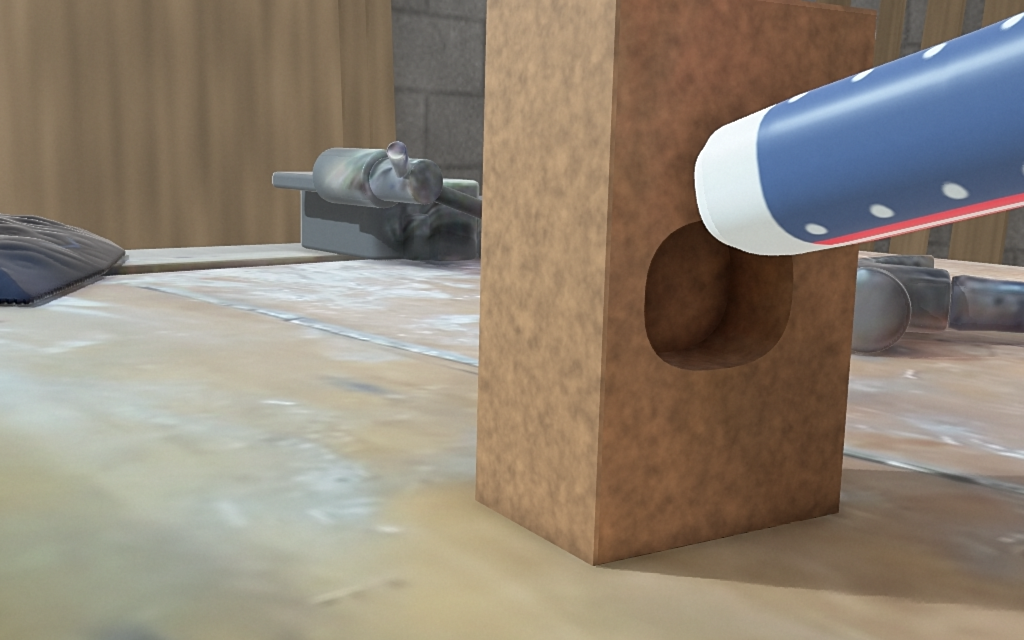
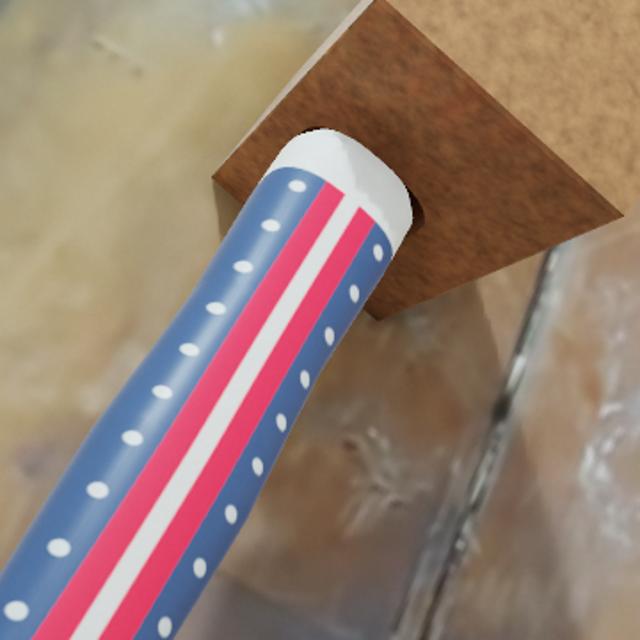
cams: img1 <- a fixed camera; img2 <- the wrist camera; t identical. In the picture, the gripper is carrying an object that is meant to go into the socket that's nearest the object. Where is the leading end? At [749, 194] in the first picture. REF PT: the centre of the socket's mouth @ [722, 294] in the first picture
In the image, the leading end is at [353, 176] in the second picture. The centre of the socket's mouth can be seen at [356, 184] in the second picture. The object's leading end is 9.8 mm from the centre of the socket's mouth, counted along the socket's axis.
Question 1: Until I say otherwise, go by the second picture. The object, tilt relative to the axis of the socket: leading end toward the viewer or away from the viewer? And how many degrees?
away, 14.8°

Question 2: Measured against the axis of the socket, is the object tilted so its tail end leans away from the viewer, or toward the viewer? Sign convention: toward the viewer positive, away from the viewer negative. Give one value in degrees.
14.8

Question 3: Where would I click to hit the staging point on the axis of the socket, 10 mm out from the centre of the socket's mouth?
[332, 215]

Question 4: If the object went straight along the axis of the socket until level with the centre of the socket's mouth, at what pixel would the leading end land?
[378, 143]

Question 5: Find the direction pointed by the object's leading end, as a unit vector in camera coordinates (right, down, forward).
[0.50, -0.71, 0.50]

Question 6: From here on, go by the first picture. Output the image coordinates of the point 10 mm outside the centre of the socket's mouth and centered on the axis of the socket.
[762, 302]

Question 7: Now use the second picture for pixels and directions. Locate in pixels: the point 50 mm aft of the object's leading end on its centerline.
[248, 341]

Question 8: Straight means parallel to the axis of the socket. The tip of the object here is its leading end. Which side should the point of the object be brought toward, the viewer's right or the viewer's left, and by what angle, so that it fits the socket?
The viewer's right, 3.8°

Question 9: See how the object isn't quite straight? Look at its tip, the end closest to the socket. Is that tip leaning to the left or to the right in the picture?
Left

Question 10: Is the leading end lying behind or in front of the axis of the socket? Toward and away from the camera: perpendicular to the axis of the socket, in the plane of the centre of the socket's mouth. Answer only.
in front

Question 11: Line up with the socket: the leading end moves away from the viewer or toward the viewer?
away

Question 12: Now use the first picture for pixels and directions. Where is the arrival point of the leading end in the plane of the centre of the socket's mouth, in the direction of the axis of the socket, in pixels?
[709, 191]
